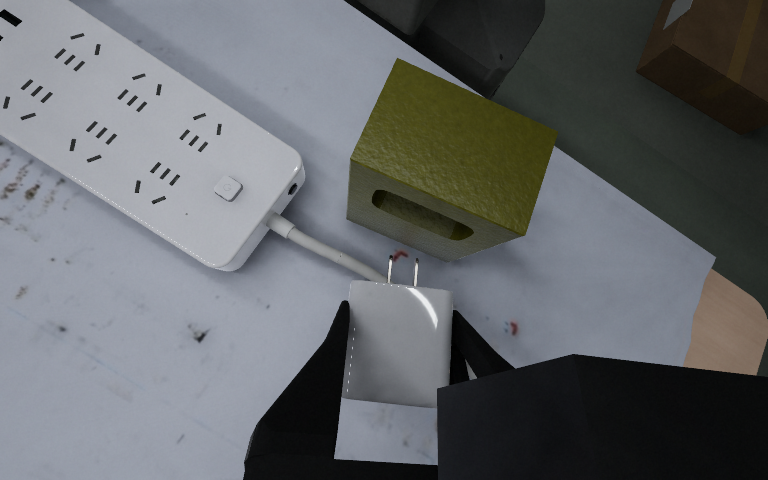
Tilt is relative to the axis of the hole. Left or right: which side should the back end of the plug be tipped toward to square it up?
Left
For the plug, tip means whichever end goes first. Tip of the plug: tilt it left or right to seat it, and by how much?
Right by 16°
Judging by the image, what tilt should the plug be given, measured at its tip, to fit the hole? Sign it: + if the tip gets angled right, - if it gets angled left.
16°
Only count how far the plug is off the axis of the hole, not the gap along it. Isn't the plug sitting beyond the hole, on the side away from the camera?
Yes
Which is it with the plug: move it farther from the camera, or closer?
Move it closer to the camera, 3.9 mm.
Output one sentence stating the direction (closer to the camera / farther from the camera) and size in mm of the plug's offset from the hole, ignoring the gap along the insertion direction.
The plug is 3.9 mm farther from the camera.
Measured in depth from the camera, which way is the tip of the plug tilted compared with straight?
Away from the camera
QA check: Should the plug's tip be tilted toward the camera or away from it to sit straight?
The tip should be tilted 4° toward the camera.
